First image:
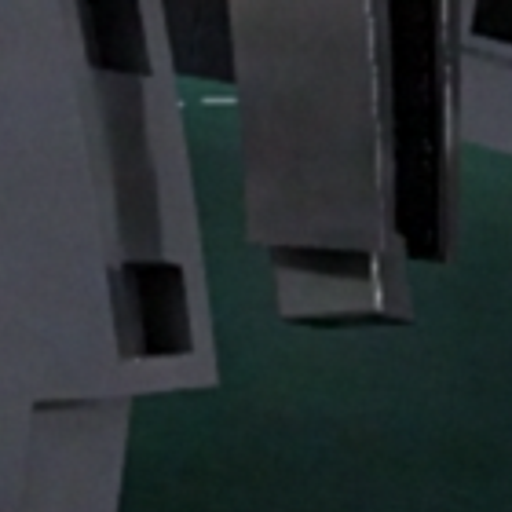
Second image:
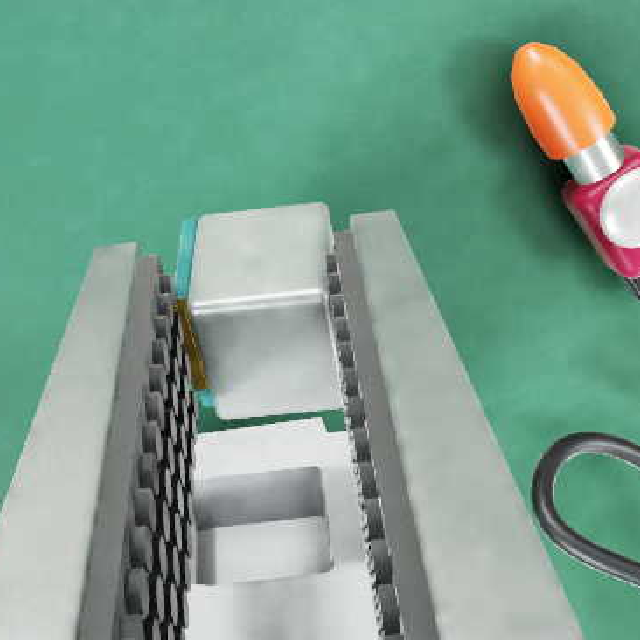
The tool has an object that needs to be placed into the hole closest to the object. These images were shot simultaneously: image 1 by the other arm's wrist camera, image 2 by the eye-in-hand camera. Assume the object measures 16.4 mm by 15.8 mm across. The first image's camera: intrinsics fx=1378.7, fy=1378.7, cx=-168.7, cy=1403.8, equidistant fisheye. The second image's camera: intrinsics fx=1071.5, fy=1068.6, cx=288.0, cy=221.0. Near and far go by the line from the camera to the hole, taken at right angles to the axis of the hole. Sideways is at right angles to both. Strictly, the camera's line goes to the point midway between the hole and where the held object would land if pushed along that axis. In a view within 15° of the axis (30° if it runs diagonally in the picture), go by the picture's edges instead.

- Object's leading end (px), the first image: (294, 281)
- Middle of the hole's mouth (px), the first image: (159, 309)
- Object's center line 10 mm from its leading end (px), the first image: (351, 276)
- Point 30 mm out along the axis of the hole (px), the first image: (312, 303)
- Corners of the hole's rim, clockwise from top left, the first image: (120, 261), (182, 261), (194, 355), (134, 359)
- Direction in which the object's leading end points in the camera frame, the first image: [-0.71, -0.31, 0.63]
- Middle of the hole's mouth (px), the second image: (256, 523)
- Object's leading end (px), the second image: (277, 366)
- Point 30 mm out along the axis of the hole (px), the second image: (230, 350)
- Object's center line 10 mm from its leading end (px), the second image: (262, 301)
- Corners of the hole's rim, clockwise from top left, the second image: (186, 480), (320, 465), (334, 571), (185, 588)
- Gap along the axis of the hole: 30 mm
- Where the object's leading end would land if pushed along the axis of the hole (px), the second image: (297, 541)
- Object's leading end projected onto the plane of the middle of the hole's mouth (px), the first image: (139, 289)

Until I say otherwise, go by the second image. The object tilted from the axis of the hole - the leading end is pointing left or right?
Right

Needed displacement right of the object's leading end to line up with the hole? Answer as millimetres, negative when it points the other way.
-5

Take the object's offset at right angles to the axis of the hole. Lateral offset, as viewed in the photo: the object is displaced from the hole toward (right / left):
Right

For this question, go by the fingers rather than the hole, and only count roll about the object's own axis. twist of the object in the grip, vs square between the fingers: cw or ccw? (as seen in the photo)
cw

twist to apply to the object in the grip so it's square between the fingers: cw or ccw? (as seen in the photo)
ccw

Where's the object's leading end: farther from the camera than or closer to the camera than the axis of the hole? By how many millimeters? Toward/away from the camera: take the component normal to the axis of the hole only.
4 mm closer

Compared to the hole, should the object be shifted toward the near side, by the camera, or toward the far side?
Toward the far side, 4 mm.

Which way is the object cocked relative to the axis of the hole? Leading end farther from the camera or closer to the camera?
Farther

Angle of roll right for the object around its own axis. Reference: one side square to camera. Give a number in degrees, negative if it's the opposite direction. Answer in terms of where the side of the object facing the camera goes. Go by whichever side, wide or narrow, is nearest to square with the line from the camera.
-10

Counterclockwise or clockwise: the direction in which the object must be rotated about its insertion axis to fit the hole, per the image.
counterclockwise

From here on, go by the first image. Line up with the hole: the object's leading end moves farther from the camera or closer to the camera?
Farther

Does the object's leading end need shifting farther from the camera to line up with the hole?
Yes
